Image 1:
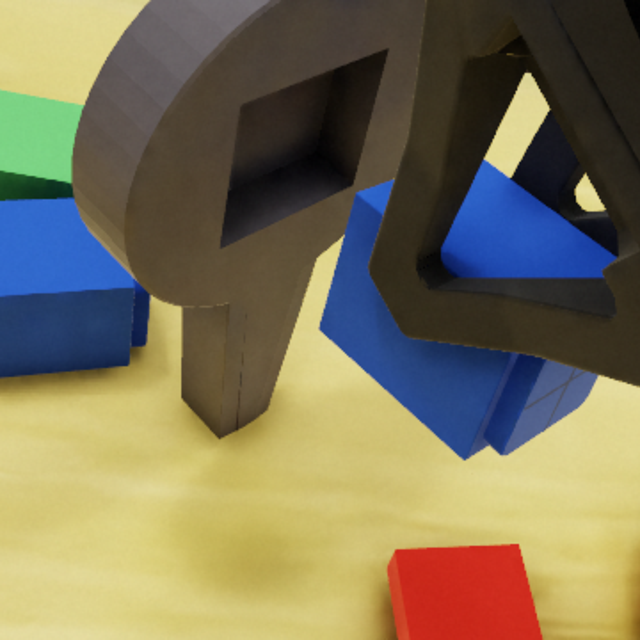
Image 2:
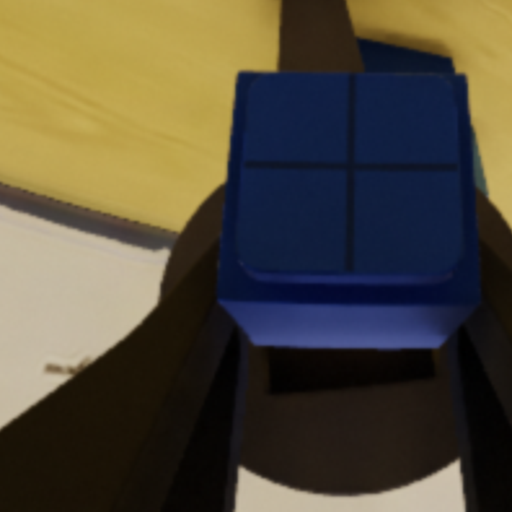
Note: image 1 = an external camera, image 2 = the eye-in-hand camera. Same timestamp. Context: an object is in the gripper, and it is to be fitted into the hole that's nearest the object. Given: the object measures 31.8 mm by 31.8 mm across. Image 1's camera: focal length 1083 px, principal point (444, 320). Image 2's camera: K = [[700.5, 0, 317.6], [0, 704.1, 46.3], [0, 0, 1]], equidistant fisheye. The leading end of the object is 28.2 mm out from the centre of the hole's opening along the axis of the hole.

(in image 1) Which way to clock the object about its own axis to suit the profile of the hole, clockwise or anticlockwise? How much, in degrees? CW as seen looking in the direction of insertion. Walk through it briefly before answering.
Across its leading end, its midline runs from (376, 303) to (418, 170)
Matched to the hole, that would run from (383, 299) to (411, 173)
So it's rolled about 7° clockwise
=> 7 degrees anticlockwise

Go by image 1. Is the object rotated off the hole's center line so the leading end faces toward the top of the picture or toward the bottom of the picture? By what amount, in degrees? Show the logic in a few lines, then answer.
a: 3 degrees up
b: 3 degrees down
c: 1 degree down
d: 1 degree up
Leading end at (396, 240)
30 mm back along its center line: (512, 335)
If it were straight, that would be at (510, 343)
The difference has a component of 7.7 px toward the top of the picture
At about 5.62 px/mm, that's 7.7 / 5.62 = 1.4 mm
Its tail end leans asin(1.4 / 30) = 3° that way, so its leading end points toward the bottom of the picture
=> b

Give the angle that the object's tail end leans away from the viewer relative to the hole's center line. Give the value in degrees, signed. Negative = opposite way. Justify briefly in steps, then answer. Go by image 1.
If it were straight, the object would be seen about 66° from end-on
It's seen about 62° from end-on
Its tail end leans 66 - 62 = 4° toward the viewer, so its leading end points away from the viewer
=> -4

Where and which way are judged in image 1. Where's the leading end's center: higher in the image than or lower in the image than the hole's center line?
lower

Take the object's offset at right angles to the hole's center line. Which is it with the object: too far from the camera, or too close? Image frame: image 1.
Too close to the camera, 0.9 mm.

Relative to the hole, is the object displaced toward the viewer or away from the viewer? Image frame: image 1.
Toward the viewer
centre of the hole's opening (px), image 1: (303, 149)
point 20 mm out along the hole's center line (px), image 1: (371, 211)
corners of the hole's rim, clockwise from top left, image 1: (240, 104), (389, 47), (353, 185), (219, 249)
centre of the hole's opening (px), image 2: (345, 303)
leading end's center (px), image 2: (348, 259)
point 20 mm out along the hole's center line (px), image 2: (342, 274)
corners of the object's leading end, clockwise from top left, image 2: (264, 174), (435, 177), (439, 348), (253, 345)
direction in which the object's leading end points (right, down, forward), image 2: [0.03, 0.53, 0.85]
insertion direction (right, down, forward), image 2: [0.06, 0.60, 0.80]
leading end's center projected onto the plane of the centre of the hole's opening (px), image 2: (350, 303)
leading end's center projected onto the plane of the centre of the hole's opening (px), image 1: (298, 151)

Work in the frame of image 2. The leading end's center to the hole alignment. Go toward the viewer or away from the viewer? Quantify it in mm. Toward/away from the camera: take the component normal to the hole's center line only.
0.1 mm away

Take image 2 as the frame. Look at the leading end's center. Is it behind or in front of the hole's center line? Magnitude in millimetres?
0.1 mm in front

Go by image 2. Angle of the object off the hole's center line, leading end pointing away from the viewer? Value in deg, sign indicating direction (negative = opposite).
5
